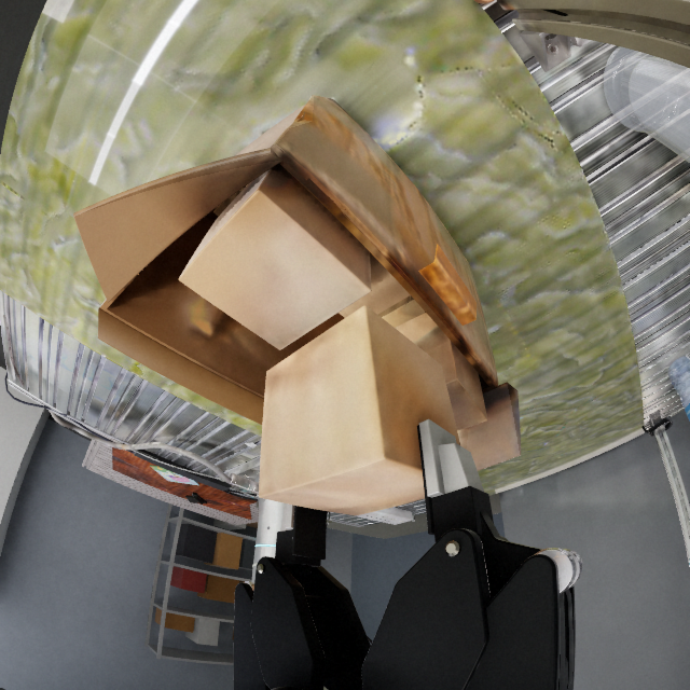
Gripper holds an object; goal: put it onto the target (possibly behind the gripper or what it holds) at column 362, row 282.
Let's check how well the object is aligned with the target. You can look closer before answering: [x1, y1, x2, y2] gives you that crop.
[120, 100, 540, 520]
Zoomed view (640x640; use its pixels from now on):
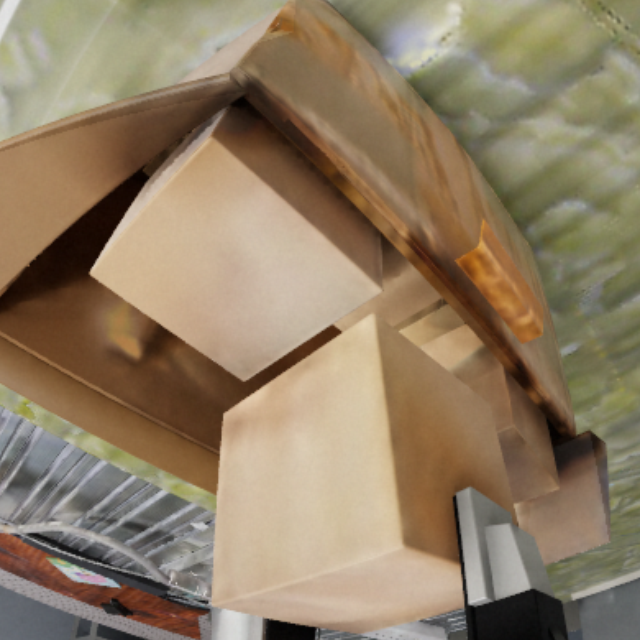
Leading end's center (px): (358, 408)
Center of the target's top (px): (369, 278)
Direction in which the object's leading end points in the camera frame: [-0.05, -0.77, 0.63]
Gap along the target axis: 70.2 mm
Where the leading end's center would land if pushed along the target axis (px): (360, 262)
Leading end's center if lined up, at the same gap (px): (370, 424)
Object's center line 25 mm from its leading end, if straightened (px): (357, 484)
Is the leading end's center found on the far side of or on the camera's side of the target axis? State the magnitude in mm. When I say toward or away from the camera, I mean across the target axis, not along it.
7.4 mm to the camera's side
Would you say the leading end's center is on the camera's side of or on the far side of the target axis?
Camera's side
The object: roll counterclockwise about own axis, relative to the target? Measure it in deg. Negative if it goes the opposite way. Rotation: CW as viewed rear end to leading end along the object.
0.7
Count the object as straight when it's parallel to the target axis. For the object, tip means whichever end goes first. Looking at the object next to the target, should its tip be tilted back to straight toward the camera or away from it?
Its tip should be tilted back away from the camera.
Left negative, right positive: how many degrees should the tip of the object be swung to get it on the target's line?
4.7°
